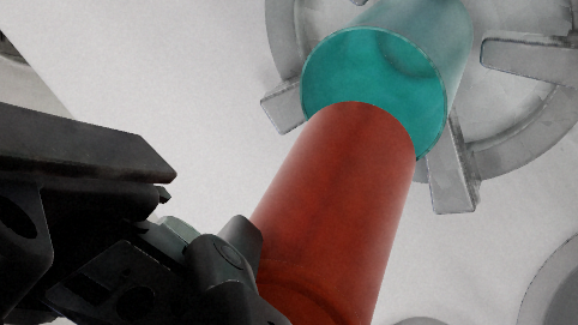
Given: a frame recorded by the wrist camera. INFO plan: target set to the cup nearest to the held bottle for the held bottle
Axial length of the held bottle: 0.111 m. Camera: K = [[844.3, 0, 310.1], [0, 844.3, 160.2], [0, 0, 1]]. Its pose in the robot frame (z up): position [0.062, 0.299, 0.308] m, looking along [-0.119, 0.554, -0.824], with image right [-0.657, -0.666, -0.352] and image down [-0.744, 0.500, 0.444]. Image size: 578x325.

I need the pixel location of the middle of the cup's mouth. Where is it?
(370, 100)
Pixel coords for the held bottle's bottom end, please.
(356, 156)
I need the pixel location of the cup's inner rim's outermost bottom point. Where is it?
(368, 166)
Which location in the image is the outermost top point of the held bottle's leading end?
(358, 100)
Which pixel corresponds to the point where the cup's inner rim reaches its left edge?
(301, 90)
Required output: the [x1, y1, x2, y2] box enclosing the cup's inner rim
[301, 29, 443, 167]
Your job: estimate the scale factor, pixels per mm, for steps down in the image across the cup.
3.0
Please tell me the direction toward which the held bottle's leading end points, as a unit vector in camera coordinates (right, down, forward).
[0.24, -0.45, 0.86]
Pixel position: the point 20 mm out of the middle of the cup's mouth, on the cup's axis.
(350, 127)
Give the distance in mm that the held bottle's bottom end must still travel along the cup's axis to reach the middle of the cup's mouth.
22 mm
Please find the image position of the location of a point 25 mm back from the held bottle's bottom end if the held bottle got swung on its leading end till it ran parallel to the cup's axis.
(327, 197)
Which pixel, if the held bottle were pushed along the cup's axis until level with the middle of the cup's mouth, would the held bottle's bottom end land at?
(378, 124)
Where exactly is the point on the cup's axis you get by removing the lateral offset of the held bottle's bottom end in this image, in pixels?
(347, 130)
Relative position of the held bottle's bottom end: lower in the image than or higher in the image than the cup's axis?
Lower
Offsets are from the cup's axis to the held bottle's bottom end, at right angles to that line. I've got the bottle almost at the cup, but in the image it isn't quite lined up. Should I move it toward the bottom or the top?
top
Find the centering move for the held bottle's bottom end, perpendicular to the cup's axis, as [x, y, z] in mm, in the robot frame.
[7.3, -3.5, 0.0]
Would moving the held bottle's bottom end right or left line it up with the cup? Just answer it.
Left
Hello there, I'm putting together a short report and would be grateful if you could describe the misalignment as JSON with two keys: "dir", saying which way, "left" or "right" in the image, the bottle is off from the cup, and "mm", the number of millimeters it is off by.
{"dir": "right", "mm": 3}
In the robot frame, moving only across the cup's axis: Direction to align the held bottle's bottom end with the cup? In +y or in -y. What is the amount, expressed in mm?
-y, 3 mm
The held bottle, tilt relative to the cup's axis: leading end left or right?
Left
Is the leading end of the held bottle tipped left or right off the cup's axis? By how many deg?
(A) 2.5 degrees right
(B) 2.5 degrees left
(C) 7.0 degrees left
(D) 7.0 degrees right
C
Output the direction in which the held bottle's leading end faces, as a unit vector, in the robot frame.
[0.08, 0.10, -0.99]
